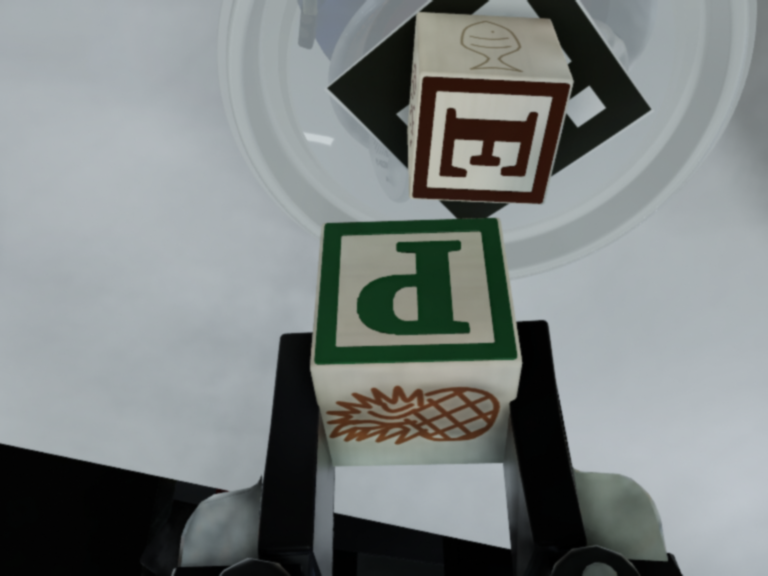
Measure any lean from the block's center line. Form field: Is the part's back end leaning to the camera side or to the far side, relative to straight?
The back end leans 6° to the far side.
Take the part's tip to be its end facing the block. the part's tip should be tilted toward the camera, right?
no
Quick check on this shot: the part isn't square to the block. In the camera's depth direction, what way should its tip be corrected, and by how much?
Away from the camera, 6°
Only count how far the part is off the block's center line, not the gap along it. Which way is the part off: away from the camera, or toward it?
away
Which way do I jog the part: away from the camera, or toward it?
toward
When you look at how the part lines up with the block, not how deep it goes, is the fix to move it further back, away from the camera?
No
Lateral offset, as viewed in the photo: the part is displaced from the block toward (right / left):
Left
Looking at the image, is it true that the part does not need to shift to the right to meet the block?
No
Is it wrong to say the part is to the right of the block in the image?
Yes
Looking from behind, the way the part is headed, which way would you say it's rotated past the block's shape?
Counterclockwise.
